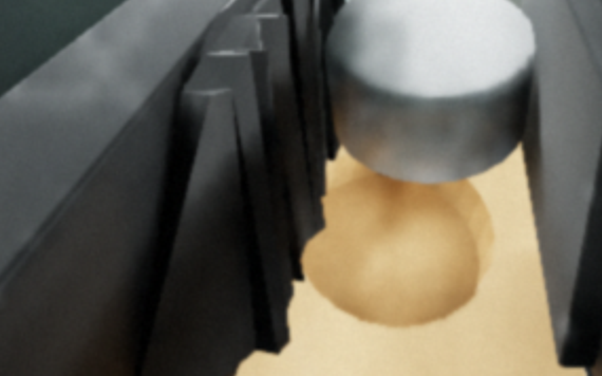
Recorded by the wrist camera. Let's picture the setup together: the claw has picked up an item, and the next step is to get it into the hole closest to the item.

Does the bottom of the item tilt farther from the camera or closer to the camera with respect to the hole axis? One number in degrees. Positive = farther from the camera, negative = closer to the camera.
-4
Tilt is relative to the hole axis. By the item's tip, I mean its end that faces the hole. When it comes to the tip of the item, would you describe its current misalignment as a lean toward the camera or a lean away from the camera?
Toward
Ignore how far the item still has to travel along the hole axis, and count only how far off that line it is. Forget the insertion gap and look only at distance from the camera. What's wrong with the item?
Too far from the camera.
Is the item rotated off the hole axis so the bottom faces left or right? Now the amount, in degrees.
right, 13 degrees
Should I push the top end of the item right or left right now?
Right
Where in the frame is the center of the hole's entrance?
(398, 226)
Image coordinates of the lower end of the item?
(430, 116)
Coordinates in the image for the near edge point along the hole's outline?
(365, 322)
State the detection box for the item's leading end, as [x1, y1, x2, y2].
[333, 59, 525, 189]
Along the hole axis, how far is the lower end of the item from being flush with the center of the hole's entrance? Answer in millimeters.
20.4 mm
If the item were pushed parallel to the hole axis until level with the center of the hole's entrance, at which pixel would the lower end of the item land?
(401, 202)
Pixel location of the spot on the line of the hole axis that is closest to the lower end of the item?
(428, 141)
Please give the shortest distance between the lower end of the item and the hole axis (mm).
4.3 mm
